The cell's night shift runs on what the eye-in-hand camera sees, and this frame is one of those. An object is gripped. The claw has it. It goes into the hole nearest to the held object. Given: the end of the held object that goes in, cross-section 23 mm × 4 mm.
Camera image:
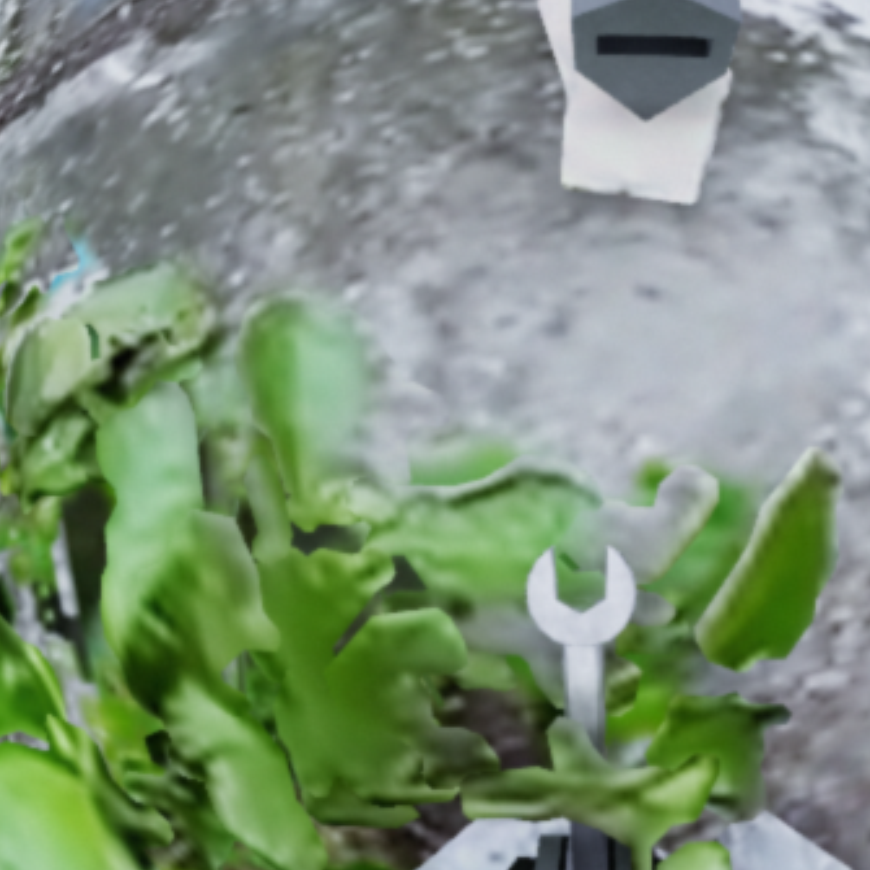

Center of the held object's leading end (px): (579, 544)
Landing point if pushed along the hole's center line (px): (579, 57)
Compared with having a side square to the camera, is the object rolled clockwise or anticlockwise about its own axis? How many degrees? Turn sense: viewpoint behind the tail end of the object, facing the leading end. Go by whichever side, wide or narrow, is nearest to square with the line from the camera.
Anticlockwise, 3.8°
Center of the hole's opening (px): (654, 45)
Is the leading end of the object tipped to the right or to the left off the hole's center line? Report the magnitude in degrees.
Left, 0.8°
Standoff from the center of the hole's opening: 116.1 mm
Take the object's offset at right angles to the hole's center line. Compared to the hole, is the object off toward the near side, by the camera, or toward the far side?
Toward the far side, 4.4 mm.
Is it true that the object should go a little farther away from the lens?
No
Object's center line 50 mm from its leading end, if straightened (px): (583, 770)
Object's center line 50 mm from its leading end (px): (586, 770)
